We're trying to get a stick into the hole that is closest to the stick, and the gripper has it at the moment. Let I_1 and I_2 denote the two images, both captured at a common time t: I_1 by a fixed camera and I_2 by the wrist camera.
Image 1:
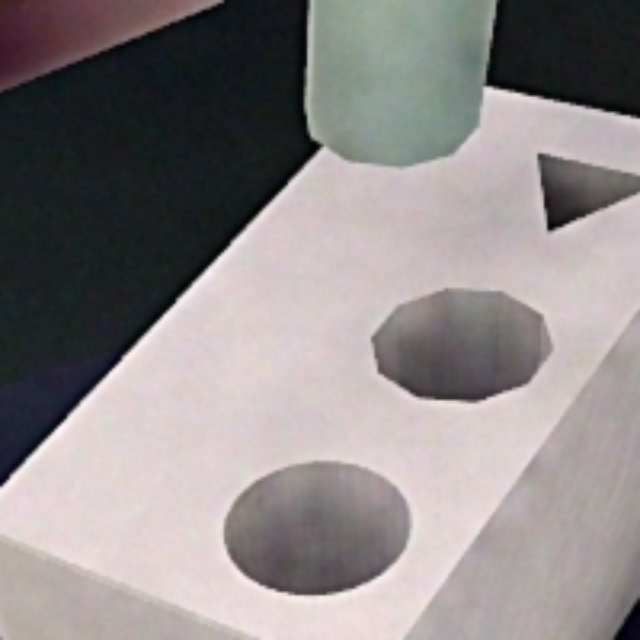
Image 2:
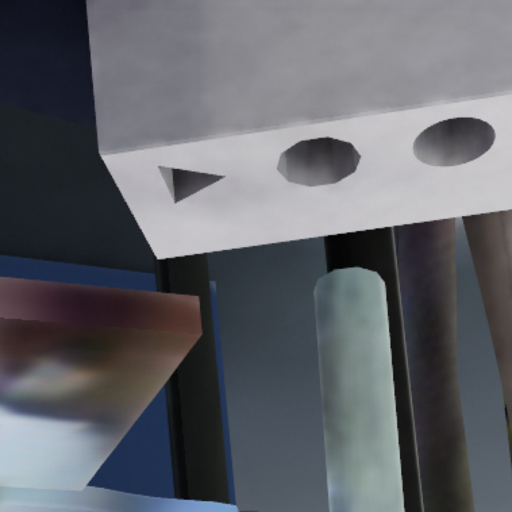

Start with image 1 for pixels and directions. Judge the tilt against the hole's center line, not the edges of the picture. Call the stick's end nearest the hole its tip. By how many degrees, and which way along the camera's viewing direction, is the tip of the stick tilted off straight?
2° away from the camera
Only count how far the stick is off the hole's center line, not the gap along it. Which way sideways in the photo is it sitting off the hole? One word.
left
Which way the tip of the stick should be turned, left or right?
It should be turned to the right.
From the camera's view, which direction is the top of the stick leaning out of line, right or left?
Right
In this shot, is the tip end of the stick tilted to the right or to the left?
It's tilted to the left.
